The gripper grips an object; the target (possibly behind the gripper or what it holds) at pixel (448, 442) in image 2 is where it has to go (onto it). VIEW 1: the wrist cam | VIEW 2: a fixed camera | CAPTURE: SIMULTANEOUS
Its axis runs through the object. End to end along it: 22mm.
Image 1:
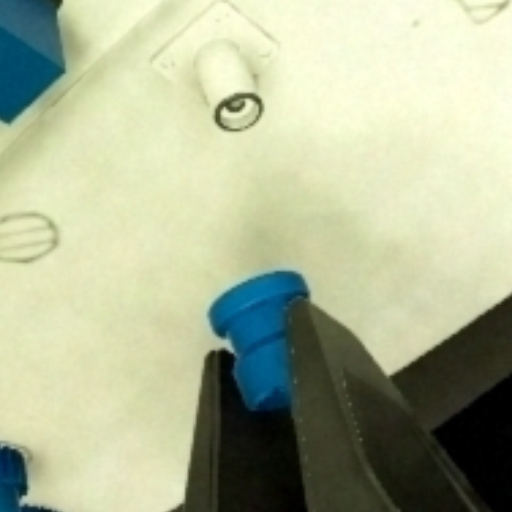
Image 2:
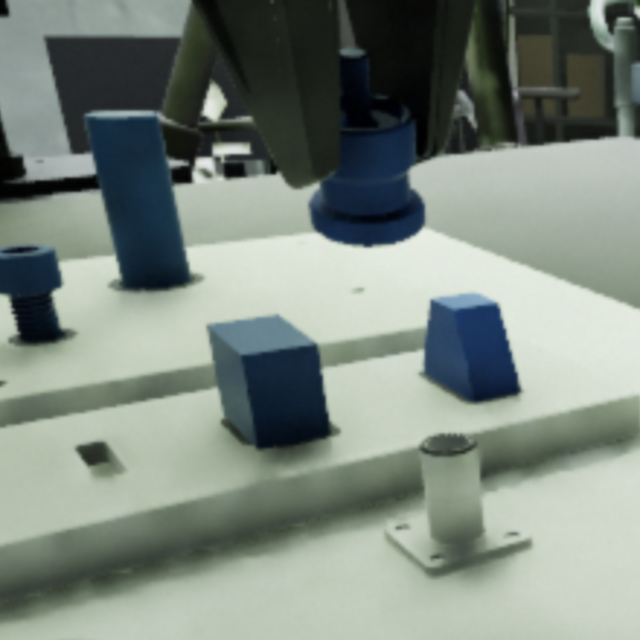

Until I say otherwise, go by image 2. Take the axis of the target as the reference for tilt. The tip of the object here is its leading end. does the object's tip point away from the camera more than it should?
yes
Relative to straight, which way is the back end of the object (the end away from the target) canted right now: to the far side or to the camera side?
Camera side
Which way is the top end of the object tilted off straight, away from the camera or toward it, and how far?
Toward the camera, 15 degrees
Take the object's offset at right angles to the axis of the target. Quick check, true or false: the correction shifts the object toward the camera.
False
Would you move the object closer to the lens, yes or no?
No
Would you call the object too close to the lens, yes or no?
Yes
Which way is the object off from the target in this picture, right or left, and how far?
Left, 7.4 mm
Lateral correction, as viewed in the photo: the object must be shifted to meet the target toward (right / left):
Right
